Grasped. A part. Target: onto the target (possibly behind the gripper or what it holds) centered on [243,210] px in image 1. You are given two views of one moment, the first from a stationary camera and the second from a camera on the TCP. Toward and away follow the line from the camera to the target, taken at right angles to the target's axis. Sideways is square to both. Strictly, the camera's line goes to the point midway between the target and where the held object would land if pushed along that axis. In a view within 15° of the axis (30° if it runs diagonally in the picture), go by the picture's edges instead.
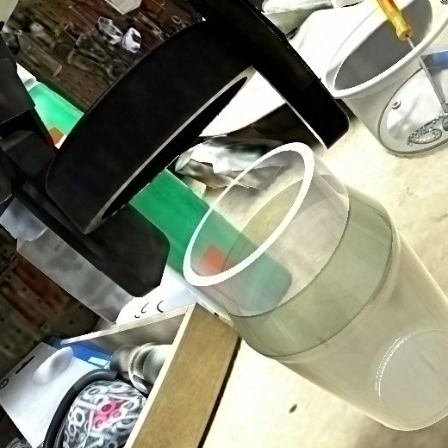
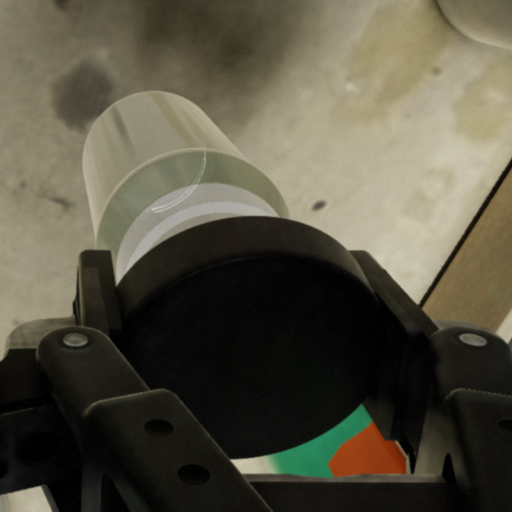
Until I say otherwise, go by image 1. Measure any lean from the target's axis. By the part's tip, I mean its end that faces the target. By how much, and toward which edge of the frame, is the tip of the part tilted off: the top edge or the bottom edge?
5° toward the bottom edge

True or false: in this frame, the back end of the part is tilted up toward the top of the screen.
True

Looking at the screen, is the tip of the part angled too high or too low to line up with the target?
Too low

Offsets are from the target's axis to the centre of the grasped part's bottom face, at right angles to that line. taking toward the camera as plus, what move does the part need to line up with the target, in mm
-2.9 mm

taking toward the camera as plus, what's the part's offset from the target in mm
+2.9 mm

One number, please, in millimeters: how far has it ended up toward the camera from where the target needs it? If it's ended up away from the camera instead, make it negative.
+2.9 mm

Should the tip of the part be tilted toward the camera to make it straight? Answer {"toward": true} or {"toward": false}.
{"toward": false}
